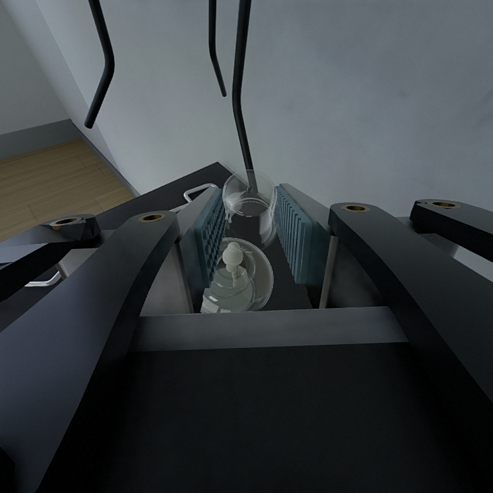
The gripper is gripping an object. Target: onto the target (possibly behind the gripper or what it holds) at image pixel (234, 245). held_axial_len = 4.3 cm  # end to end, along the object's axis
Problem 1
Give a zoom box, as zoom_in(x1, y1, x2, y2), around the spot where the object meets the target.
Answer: zoom_in(180, 190, 290, 300)
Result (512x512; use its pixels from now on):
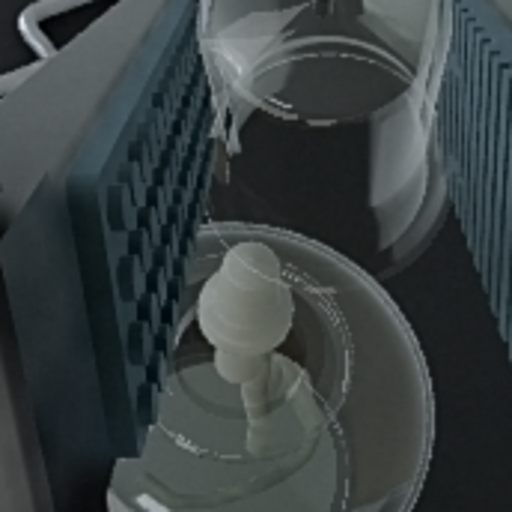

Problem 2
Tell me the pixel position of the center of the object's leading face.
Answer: [327, 169]

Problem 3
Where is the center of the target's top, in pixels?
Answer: [252, 260]

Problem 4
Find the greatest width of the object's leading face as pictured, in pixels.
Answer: 256 px

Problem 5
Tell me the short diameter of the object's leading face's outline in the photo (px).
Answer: 238 px

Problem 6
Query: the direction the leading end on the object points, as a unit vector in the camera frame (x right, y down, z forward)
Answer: [0.03, 0.28, 0.96]

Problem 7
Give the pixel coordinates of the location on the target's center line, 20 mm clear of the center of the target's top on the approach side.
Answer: [261, 192]

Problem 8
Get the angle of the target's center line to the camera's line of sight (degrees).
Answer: 32°

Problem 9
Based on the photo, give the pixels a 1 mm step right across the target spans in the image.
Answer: 5.8

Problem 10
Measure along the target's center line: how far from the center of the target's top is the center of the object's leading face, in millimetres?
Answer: 37.9 mm

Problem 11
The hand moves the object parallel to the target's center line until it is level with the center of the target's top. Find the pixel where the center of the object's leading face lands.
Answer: [296, 305]

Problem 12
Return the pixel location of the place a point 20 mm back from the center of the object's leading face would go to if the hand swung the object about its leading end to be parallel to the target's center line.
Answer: [350, 65]

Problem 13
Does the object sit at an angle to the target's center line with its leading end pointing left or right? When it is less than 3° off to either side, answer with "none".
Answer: right

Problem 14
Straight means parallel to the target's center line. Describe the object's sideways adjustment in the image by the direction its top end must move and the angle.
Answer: Right, 6°

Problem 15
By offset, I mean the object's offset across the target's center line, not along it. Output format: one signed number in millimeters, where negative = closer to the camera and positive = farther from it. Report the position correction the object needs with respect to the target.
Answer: 7.3

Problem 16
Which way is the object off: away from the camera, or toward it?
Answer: toward

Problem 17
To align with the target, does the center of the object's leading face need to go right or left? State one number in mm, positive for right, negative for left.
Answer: -8.8

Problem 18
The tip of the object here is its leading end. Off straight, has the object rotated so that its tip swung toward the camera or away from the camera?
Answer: Away from the camera

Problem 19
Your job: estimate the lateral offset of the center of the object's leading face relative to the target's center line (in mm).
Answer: 11.5 mm
